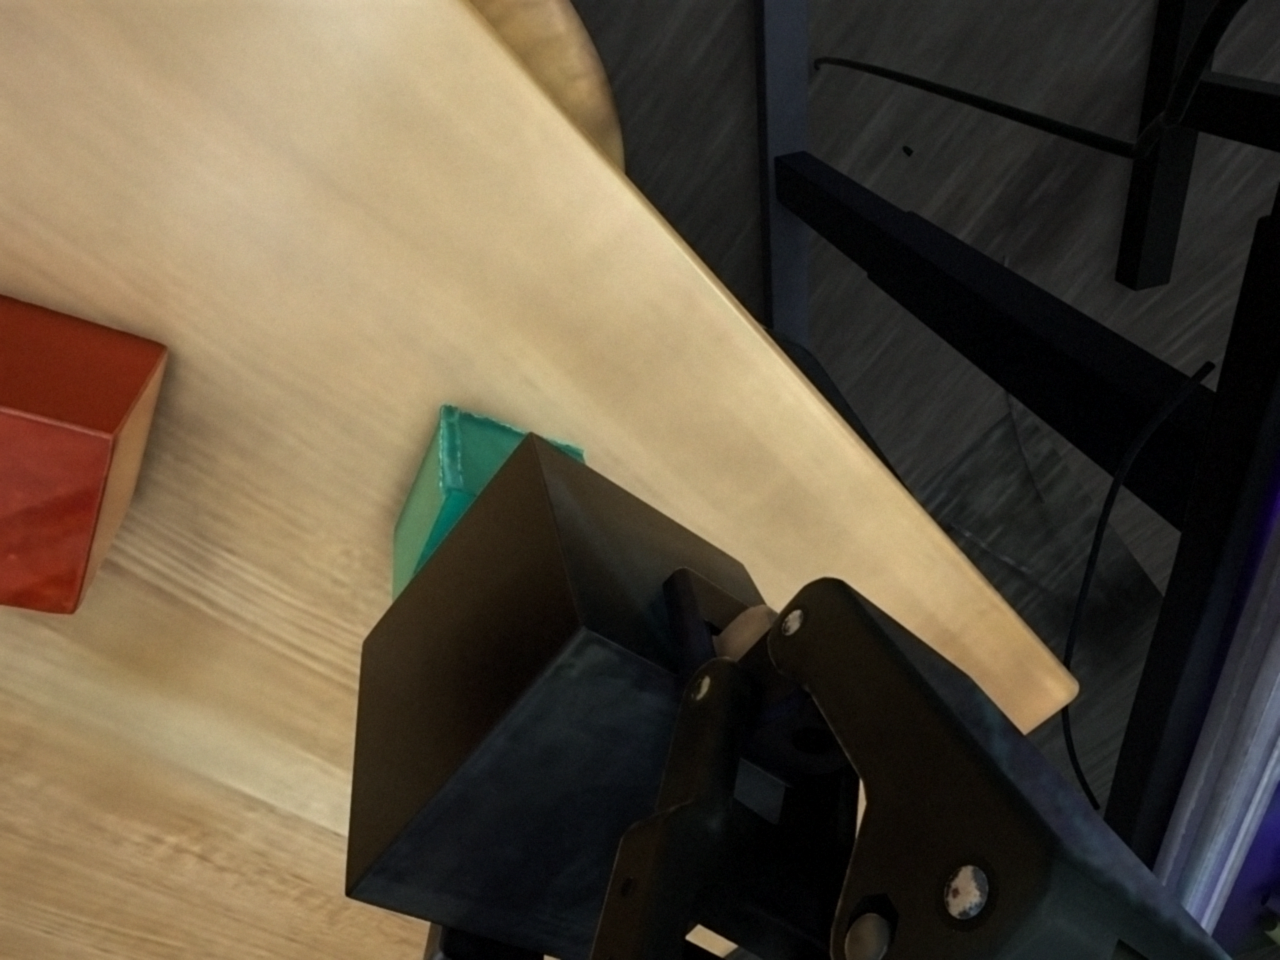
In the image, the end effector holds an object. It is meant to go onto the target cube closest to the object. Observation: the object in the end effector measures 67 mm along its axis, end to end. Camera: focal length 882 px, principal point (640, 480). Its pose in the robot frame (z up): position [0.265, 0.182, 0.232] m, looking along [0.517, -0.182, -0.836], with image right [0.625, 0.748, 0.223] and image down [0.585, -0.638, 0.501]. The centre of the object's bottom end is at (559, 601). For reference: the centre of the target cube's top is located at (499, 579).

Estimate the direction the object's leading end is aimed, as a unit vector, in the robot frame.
[0.02, -0.01, -1.00]

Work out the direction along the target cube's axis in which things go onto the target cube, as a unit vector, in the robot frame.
[0.00, 0.00, -1.00]

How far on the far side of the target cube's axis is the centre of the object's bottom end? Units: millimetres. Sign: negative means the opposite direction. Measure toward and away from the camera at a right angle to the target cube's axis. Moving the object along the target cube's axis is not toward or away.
-6

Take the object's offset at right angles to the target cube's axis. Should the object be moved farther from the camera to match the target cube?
Yes

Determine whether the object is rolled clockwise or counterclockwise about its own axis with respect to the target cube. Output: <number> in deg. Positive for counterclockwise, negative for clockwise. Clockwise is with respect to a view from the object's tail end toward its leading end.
-13.7

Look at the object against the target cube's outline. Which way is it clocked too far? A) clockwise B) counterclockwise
A

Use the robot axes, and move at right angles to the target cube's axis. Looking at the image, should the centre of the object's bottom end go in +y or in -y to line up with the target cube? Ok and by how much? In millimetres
-y, 14 mm

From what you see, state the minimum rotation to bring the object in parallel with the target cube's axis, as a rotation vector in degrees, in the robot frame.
[1, 1, 0]

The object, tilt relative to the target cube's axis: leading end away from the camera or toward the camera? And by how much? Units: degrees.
Away, 1.4 degrees

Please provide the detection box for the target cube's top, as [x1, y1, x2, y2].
[384, 485, 613, 660]

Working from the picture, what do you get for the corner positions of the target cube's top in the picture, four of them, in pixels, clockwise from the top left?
(445, 485), (613, 534), (546, 660), (384, 625)

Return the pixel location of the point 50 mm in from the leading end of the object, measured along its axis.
(595, 757)

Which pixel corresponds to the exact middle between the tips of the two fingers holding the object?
(602, 703)

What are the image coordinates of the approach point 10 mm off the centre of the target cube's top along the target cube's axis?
(502, 603)

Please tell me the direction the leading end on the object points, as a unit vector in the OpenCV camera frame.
[-0.22, -0.48, 0.85]

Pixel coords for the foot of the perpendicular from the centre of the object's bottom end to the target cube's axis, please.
(506, 630)

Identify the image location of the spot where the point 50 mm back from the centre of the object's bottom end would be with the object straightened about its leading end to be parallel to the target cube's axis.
(597, 761)

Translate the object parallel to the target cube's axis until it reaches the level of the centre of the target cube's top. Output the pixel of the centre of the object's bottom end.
(547, 551)
